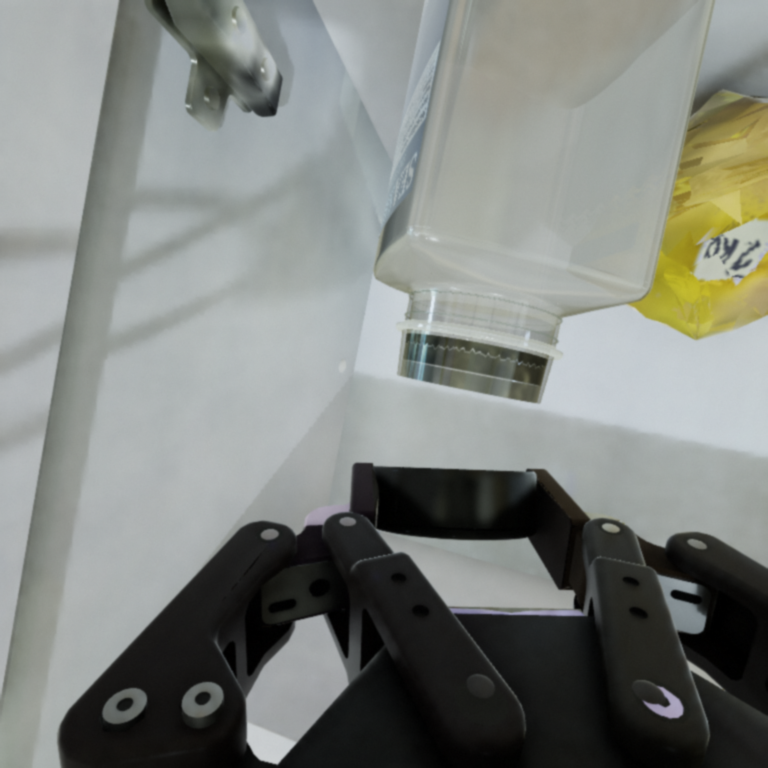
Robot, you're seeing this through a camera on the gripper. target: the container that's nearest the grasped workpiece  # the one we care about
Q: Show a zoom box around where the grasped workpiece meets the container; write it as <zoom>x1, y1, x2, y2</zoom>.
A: <zoom>340, 300, 620, 580</zoom>
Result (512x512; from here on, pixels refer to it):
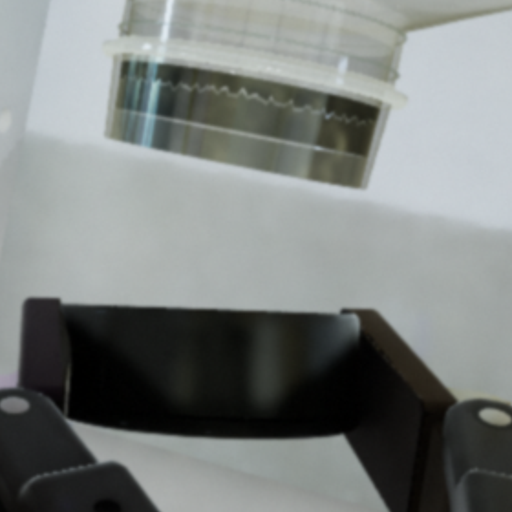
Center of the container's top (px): [232, 162]
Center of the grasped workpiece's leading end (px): [203, 308]
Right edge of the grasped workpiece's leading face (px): [356, 314]
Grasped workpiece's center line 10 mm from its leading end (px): [202, 364]
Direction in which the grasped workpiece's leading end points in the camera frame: [0.04, -0.98, 0.17]
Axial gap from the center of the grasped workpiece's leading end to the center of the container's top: 27.5 mm
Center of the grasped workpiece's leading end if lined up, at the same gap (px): [202, 306]
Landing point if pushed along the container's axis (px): [233, 163]
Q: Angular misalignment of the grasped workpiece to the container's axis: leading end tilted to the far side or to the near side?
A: Far side
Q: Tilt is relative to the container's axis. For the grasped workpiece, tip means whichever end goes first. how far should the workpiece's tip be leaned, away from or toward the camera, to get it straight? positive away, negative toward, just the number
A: -11°
